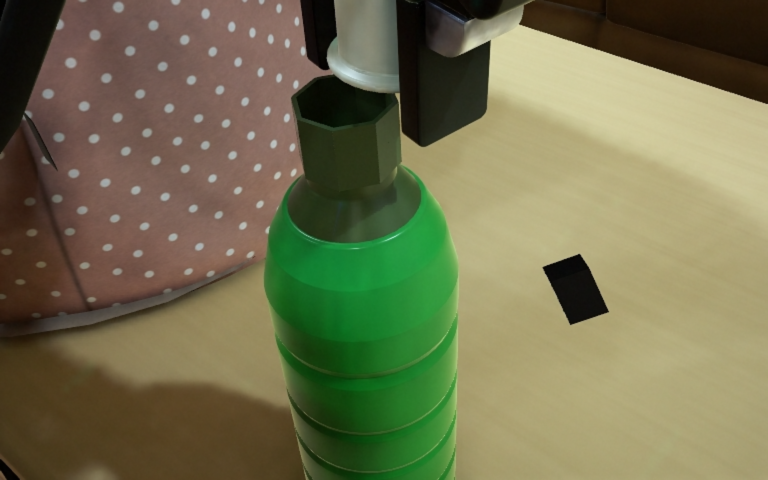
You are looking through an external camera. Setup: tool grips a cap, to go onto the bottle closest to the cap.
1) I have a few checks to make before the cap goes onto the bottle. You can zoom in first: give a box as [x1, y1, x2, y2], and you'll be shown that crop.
[220, 0, 600, 380]
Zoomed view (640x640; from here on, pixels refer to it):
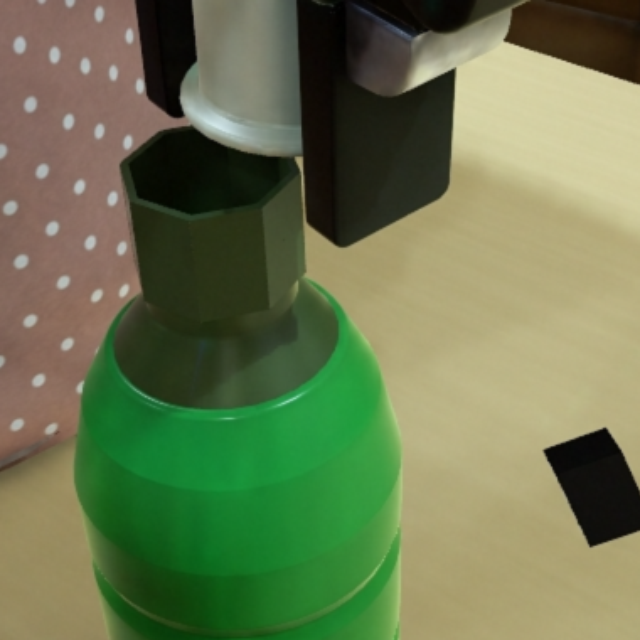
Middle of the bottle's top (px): [210, 167]
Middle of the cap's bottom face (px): [302, 95]
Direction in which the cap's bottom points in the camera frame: [0.04, 0.75, 0.66]
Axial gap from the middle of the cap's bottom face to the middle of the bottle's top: 14.7 mm
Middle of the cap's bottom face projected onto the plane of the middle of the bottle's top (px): [306, 179]
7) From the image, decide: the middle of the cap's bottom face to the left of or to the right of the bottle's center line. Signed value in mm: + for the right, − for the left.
14.9
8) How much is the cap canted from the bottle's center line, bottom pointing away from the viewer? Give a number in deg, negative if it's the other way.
-1
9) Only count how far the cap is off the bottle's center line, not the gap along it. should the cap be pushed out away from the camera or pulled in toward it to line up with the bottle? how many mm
pushed out away from the camera, 5.6 mm
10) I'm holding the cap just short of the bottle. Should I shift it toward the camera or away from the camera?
I should shift it away from the camera.
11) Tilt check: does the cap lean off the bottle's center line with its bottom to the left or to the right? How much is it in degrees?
Left, 1°
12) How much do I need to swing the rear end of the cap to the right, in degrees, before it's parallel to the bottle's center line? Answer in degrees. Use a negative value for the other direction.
-1
